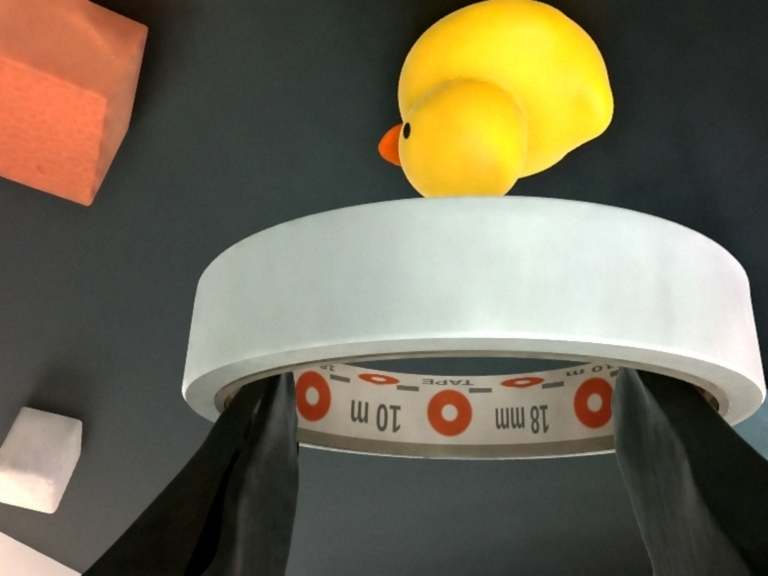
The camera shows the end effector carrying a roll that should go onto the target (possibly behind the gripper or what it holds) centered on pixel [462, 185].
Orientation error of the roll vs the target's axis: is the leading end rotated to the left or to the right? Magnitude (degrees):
Left, 1°
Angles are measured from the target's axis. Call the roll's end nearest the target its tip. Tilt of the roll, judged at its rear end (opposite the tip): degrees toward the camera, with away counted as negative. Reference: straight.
-21°
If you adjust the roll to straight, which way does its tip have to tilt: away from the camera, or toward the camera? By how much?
Away from the camera, 21 degrees
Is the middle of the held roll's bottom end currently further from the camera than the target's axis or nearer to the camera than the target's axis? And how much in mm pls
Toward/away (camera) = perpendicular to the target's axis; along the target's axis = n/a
Nearer, 2.5 mm
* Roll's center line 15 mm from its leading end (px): (462, 402)
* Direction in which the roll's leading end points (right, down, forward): [0.04, -0.93, 0.37]
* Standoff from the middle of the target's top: 39.0 mm
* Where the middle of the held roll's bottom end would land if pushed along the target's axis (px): (464, 176)
